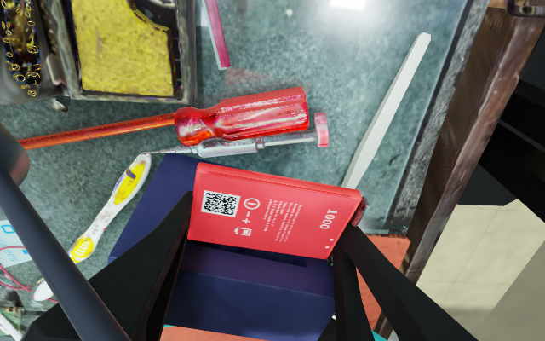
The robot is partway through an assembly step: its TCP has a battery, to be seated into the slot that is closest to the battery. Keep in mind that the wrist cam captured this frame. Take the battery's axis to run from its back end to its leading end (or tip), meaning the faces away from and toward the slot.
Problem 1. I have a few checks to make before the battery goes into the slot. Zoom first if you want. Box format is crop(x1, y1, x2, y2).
crop(130, 21, 450, 341)
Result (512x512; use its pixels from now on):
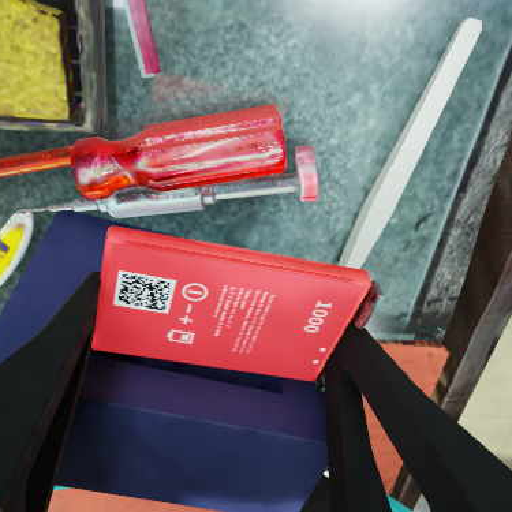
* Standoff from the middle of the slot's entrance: 1 mm
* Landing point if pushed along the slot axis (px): [209, 365]
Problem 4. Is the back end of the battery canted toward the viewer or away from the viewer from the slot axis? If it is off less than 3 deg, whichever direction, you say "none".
Toward
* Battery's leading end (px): [210, 363]
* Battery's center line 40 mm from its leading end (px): [246, 263]
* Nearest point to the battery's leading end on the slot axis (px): [167, 354]
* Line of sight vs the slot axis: 45 deg
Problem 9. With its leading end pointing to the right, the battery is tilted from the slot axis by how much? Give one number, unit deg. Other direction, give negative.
1
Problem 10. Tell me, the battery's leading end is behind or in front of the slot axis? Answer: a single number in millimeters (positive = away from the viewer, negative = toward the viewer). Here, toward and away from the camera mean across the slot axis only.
3
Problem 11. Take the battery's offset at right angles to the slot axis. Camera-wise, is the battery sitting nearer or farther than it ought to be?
farther
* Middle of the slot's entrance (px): [166, 357]
